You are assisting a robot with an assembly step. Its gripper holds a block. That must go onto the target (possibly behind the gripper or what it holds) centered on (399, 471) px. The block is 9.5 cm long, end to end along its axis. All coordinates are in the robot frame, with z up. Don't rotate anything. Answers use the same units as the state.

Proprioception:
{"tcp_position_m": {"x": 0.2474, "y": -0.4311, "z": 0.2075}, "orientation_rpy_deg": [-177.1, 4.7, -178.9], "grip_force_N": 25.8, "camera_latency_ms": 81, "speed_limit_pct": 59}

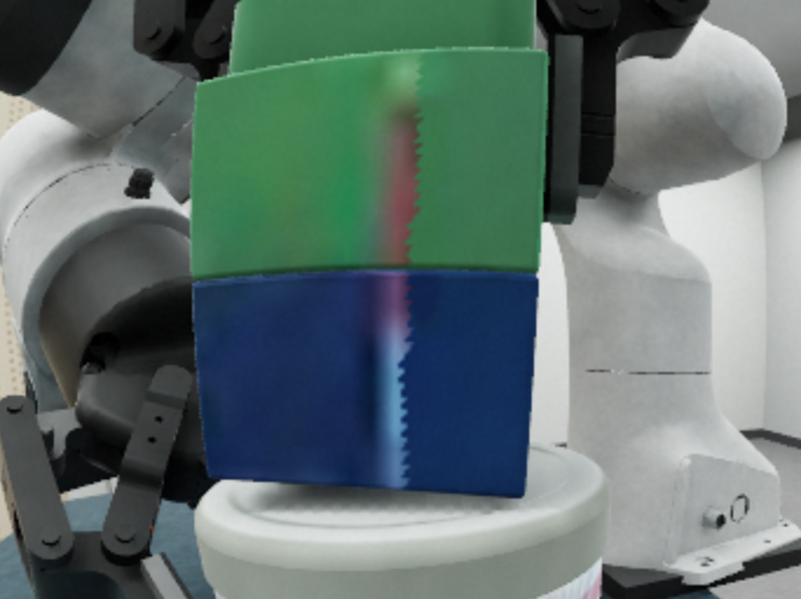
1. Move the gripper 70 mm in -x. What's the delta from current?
{"x": -0.0700, "y": 0.0000, "z": 0.0000}
